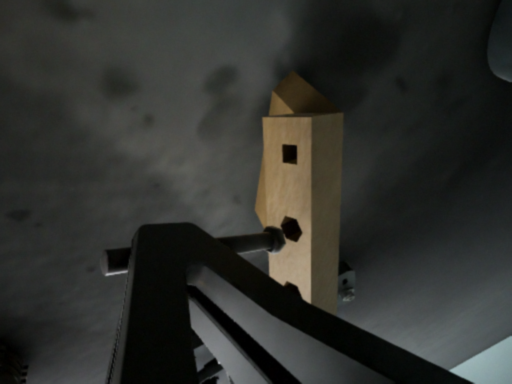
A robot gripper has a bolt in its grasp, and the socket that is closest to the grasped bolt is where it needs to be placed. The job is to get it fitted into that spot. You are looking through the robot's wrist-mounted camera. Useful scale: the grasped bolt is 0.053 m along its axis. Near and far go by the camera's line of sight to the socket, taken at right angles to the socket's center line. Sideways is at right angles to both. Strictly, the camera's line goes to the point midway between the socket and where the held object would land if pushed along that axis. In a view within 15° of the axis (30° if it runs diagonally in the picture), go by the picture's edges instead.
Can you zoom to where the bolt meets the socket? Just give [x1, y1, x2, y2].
[190, 170, 330, 310]
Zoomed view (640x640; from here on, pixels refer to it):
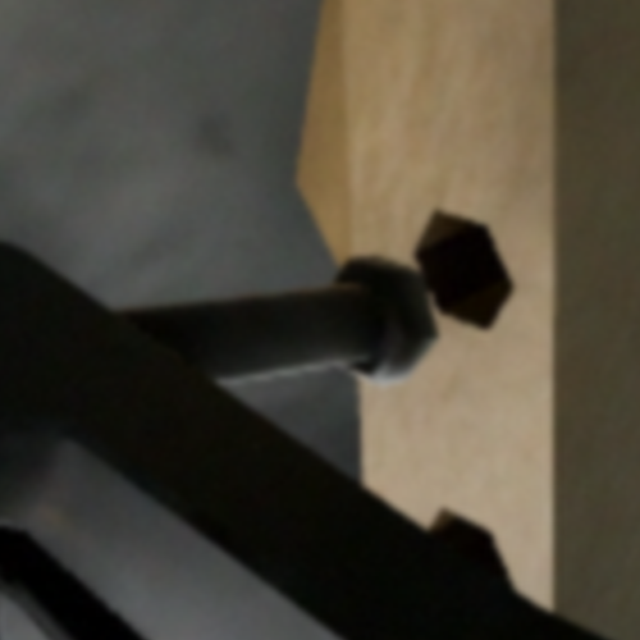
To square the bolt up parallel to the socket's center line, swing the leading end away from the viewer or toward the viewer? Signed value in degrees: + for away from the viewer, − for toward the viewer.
-7
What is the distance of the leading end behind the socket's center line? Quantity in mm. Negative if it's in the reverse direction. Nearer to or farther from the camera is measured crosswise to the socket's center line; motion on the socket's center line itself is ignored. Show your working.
Leading end at [397, 316], socket at [461, 270]
Gap along the axis ≈ 11.5 mm
Pushed straight in, it lands at [496, 265]
Its miss has a component of 32.8 px toward the viewer
Scale that way ≈ 8.87 px/mm
Offset = 32.8 / 8.87 = 3.7 mm
Final answer: -3.7
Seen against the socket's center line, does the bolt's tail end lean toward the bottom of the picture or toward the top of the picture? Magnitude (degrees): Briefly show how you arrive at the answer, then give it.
Leading end at [397, 316]
10 mm back along its center line: [296, 329]
If it were straight, that would be at [298, 366]
The difference has a component of 34.0 px toward the top of the picture
At about 14.9 px/mm, that's 34.0 / 14.9 = 2.3 mm
Its tail end leans asin(2.3 / 10) = 13° that way, so its leading end points toward the bottom of the picture
Final answer: 13° up
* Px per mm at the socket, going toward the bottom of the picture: 12.6
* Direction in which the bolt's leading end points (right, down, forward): [0.74, 0.02, 0.68]
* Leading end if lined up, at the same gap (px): [363, 319]
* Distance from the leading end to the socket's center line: 3.8 mm
